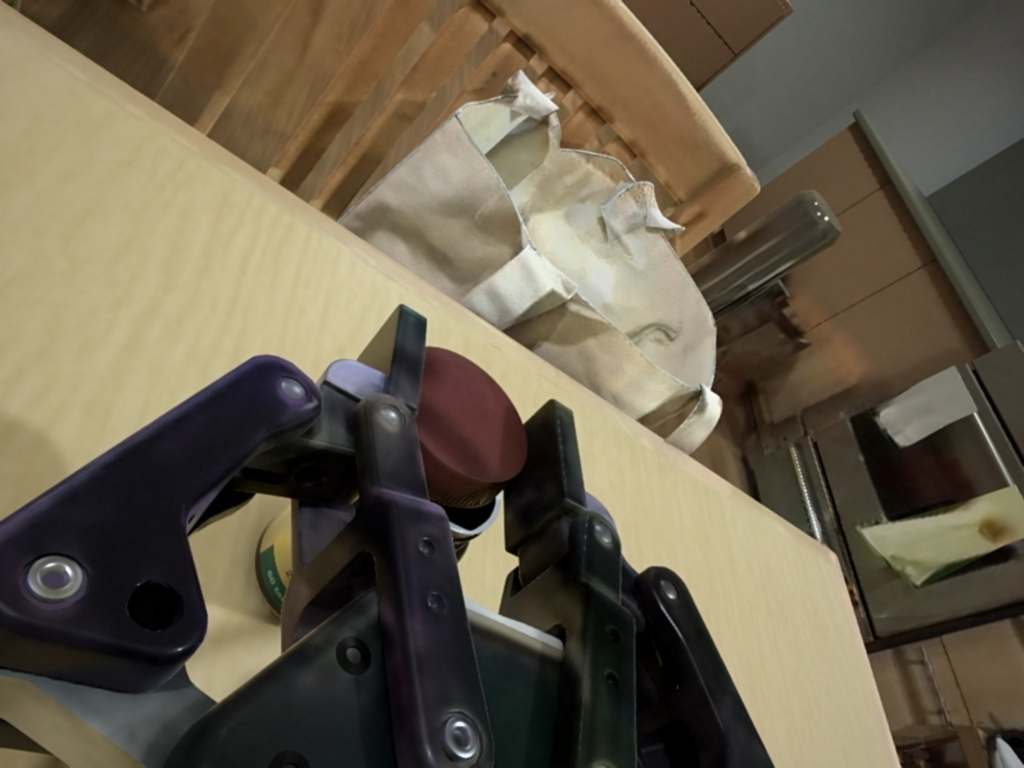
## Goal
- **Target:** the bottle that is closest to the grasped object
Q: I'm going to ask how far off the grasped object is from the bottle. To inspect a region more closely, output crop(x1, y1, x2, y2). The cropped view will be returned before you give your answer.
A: crop(70, 220, 550, 700)
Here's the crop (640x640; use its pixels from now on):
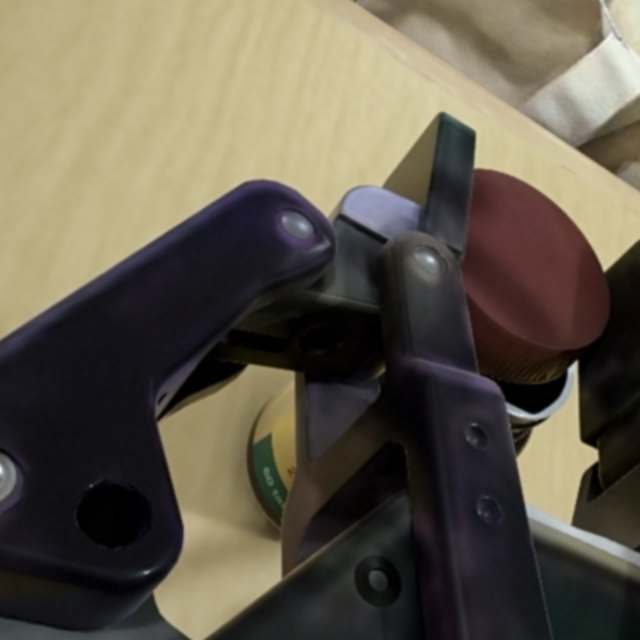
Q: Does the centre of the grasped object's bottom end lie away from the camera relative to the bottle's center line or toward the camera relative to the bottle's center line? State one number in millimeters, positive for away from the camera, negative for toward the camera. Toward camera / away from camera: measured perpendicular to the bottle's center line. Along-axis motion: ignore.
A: -25.1
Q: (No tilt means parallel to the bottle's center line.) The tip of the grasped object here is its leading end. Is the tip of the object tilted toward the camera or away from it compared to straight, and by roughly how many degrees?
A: Toward the camera, 3°
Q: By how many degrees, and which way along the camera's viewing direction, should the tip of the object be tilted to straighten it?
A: 3° away from the camera
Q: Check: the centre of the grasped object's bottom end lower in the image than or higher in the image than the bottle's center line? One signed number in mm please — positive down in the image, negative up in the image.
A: -12.6
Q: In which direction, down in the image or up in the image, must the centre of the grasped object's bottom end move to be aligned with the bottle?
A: down
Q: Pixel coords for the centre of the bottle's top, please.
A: (517, 343)
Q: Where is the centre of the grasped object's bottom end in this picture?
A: (492, 286)
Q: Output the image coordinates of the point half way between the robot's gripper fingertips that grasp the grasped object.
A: (528, 214)
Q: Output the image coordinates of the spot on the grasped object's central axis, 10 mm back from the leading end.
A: (524, 256)
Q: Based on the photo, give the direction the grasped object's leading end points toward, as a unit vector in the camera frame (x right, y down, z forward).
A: [-0.63, 0.58, 0.51]
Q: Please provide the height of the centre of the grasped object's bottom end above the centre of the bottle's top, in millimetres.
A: 25.6 mm
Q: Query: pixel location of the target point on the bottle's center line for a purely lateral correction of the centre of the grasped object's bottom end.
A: (595, 296)
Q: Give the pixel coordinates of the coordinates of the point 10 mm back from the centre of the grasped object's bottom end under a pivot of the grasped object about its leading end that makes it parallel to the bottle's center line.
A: (526, 263)
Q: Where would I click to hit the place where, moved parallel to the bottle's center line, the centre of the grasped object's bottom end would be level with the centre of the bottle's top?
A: (415, 339)
